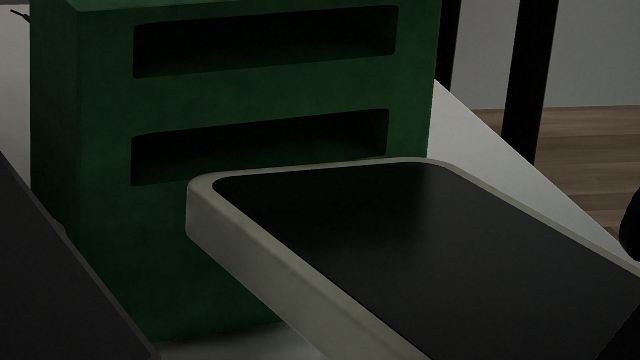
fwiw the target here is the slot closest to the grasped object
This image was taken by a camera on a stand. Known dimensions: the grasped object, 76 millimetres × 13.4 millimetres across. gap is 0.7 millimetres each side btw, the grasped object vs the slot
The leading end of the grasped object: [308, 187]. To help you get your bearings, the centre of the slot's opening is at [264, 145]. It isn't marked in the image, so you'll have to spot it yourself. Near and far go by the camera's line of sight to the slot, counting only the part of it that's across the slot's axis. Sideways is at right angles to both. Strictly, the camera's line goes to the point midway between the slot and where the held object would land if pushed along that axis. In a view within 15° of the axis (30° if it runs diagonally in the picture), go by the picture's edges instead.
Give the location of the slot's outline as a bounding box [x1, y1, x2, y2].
[130, 107, 389, 186]

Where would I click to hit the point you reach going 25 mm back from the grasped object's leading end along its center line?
[352, 217]

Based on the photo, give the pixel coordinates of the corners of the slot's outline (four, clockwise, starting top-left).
[131, 135], [389, 107], [385, 155], [130, 186]

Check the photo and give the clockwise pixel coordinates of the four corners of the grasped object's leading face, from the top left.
[196, 172], [416, 154], [412, 200], [194, 221]

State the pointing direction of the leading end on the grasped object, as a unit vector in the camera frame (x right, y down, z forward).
[-0.44, -0.30, 0.85]

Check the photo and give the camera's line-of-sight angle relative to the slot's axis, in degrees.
33

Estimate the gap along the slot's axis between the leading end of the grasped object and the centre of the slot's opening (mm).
29.3

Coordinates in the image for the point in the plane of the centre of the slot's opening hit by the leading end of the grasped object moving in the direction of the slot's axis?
[262, 146]

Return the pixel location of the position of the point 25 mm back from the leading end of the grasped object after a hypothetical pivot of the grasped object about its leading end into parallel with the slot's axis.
[352, 225]

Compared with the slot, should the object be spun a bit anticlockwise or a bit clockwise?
anticlockwise

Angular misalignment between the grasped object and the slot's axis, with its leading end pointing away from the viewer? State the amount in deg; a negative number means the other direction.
+3

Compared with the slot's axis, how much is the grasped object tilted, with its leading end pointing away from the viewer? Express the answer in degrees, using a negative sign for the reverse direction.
+3

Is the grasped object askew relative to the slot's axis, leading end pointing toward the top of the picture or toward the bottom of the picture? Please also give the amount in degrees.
4 degrees down

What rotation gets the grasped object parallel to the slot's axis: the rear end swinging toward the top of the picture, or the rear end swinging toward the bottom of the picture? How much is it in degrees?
4 degrees down
